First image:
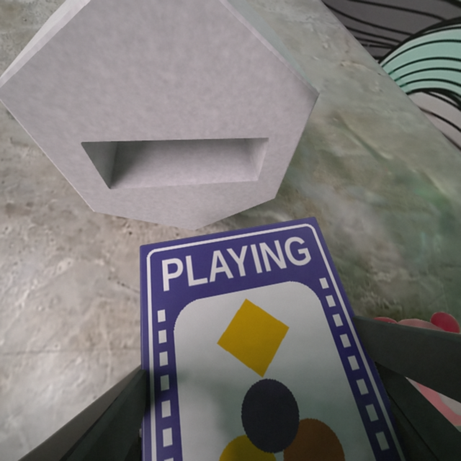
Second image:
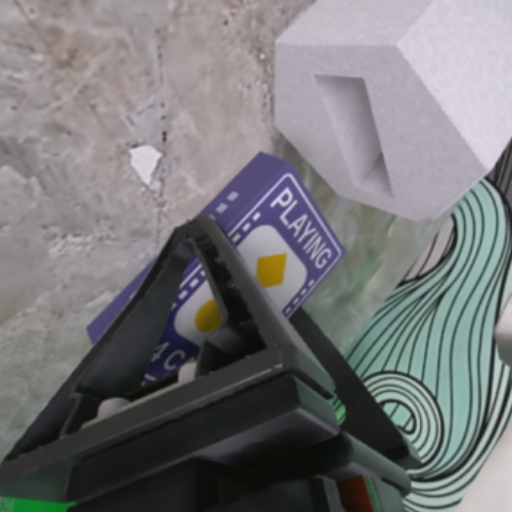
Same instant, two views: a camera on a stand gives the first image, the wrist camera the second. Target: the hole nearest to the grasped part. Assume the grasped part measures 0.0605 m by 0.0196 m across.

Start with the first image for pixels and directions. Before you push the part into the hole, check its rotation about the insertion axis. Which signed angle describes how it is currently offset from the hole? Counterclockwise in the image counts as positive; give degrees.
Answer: +5°

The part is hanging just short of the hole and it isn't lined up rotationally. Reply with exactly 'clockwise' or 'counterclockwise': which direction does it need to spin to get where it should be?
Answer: clockwise

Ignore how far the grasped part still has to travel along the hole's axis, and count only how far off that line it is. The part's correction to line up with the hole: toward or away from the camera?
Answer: Toward

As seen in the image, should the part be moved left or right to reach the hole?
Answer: Left

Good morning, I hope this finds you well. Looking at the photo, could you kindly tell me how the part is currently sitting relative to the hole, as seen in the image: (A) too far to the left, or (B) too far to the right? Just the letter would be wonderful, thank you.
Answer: B

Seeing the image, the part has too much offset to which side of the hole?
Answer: The right

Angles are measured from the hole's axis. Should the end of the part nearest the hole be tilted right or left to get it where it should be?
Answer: right

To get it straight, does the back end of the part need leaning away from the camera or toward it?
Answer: Toward the camera
